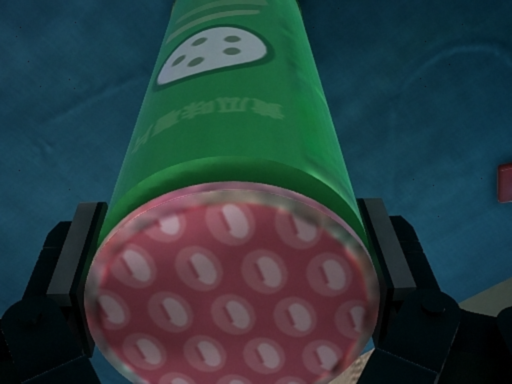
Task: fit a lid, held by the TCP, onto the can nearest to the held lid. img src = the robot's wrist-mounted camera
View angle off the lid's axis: 42.5°
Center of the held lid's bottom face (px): [233, 303]
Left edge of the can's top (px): [95, 268]
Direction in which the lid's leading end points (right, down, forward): [-0.03, -0.53, 0.85]
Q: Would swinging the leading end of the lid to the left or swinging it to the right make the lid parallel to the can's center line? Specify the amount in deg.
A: Right, 1.3°
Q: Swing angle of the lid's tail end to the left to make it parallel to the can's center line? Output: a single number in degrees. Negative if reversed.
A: 1.3
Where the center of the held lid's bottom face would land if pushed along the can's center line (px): [234, 281]
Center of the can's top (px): [233, 272]
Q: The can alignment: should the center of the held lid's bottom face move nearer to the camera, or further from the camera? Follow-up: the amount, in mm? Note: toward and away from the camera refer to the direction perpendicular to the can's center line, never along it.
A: Nearer, 2.9 mm
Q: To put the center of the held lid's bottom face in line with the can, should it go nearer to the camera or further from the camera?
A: Nearer
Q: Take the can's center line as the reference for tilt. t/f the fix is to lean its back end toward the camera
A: false
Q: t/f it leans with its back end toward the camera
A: true
